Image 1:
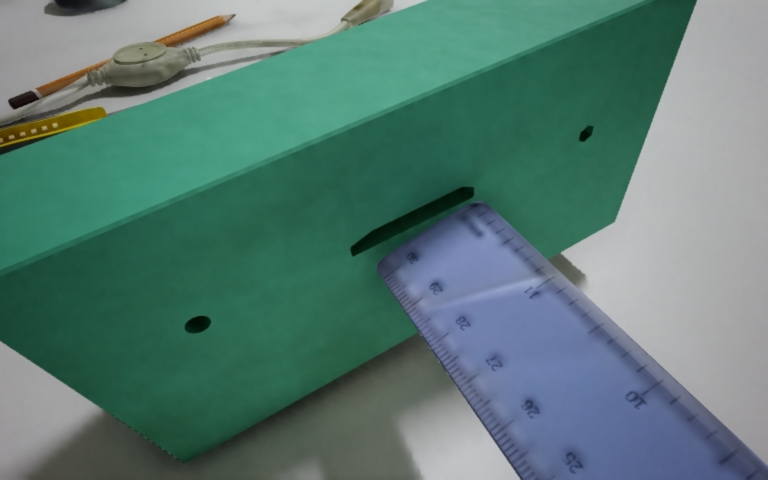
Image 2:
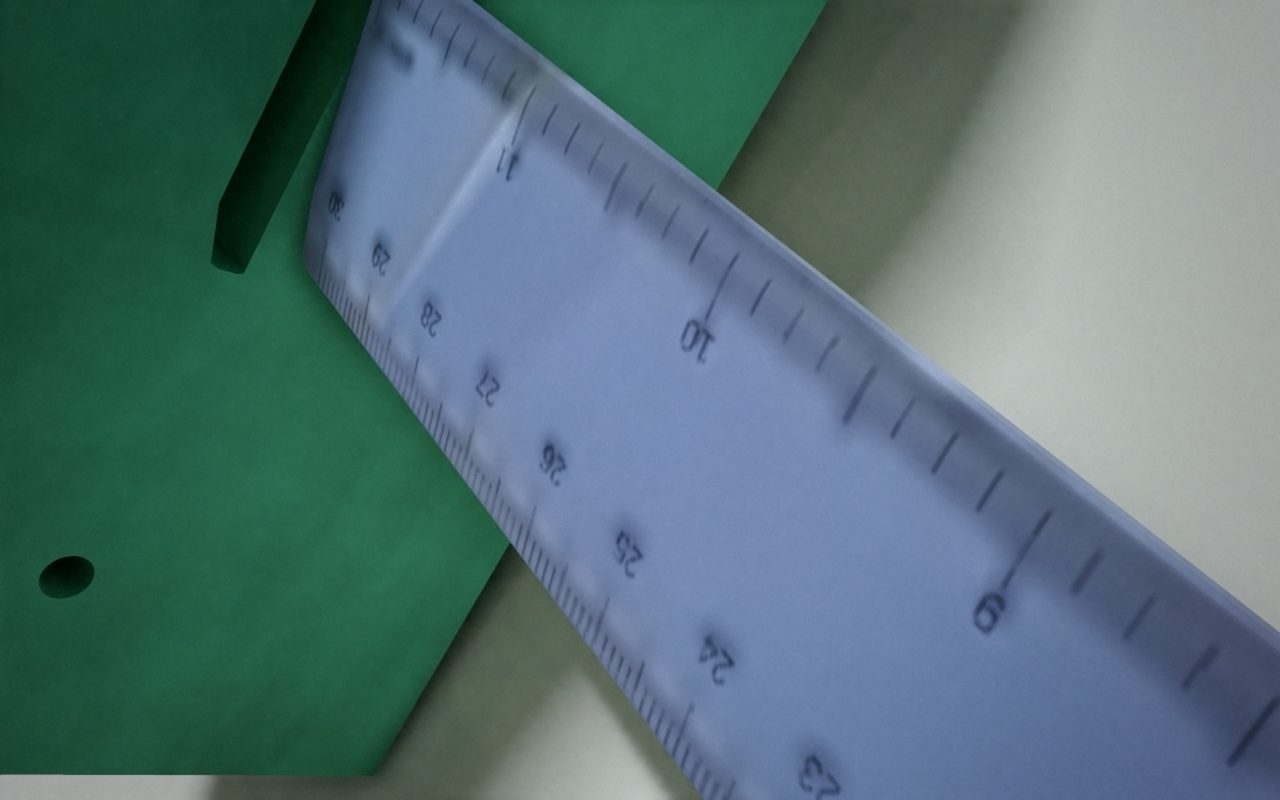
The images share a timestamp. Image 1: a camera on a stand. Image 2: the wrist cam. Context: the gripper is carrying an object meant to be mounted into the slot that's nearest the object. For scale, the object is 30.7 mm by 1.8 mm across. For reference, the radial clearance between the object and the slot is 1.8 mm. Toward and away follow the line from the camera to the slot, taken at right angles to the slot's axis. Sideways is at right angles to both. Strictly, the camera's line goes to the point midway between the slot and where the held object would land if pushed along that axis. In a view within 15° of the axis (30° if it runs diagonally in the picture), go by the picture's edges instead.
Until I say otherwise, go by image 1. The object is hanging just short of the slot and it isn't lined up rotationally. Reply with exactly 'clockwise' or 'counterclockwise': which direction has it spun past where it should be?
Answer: counterclockwise
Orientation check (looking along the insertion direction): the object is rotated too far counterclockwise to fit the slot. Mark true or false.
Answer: True
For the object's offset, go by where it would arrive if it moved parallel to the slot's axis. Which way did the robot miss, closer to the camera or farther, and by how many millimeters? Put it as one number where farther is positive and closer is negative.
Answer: +3.5 mm
